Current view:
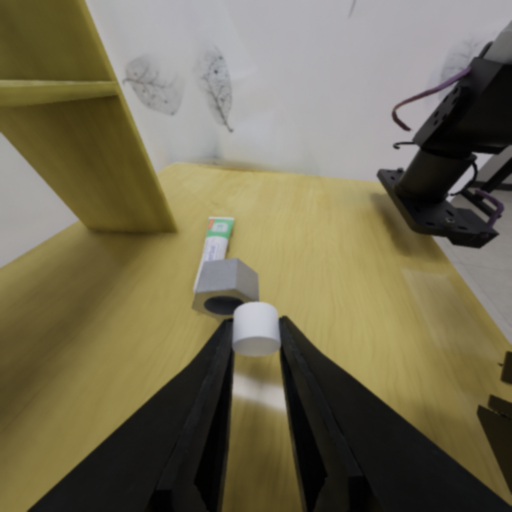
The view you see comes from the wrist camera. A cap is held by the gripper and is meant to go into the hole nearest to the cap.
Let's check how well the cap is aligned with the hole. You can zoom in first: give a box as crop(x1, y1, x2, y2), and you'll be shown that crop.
crop(190, 200, 390, 400)
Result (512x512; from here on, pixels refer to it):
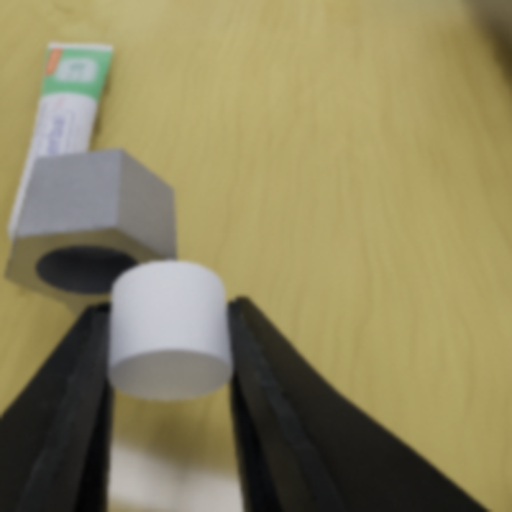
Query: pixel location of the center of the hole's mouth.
(89, 272)
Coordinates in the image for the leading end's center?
(168, 292)
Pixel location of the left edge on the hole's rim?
(35, 271)
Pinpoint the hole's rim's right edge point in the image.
(141, 272)
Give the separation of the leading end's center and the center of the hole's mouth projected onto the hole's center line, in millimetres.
10 mm
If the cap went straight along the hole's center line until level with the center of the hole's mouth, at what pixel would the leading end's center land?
(167, 253)
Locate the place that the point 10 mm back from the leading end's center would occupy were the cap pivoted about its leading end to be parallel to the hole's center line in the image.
(169, 338)
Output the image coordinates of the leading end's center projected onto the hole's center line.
(85, 310)
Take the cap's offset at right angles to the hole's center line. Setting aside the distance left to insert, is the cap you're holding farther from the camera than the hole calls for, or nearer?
Nearer
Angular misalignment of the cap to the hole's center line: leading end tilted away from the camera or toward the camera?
Away
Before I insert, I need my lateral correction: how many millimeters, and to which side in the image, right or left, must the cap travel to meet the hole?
19 mm, left
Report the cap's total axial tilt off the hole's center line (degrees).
7°
